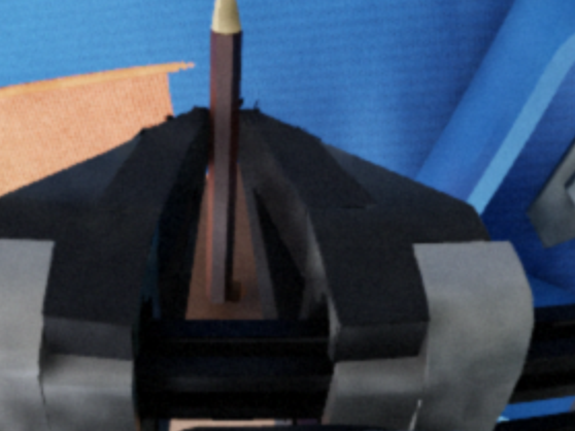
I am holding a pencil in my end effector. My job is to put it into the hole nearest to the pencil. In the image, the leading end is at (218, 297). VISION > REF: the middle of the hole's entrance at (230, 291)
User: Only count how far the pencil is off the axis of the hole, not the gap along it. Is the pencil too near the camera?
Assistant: Yes
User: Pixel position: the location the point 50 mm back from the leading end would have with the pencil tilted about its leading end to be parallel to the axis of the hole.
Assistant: (227, 133)
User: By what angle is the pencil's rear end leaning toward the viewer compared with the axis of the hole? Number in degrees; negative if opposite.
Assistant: 1.0
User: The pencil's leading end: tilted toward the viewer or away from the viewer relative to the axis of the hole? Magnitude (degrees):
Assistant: away, 1.0 degrees
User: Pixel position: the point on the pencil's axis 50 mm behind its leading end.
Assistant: (225, 135)
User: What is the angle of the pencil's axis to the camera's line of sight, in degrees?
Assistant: 47.9 degrees
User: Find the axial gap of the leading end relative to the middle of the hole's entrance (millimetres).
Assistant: 2 mm
